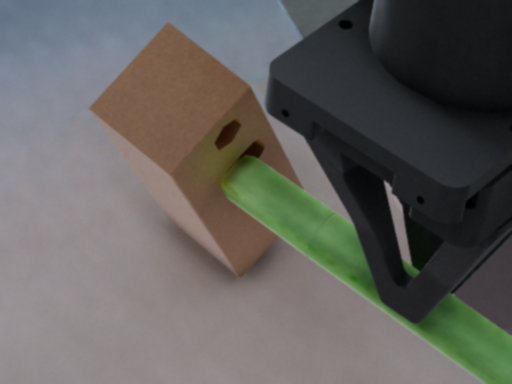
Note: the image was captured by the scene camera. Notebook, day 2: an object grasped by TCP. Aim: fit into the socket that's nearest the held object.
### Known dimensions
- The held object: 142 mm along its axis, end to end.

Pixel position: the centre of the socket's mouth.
[244, 162]
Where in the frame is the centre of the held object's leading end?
[233, 171]
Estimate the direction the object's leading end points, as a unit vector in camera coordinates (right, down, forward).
[-0.75, -0.53, 0.40]
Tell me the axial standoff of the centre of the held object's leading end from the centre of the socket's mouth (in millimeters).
1
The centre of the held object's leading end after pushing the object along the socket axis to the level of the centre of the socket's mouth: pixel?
[231, 170]
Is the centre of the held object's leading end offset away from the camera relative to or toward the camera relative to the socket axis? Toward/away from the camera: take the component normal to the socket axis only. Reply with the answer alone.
Toward
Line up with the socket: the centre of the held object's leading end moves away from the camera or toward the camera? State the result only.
Away
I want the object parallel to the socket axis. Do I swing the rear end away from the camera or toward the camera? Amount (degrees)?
1 deg away
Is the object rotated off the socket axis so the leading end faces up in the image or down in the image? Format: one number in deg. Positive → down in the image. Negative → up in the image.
3
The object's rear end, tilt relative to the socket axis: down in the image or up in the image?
Up
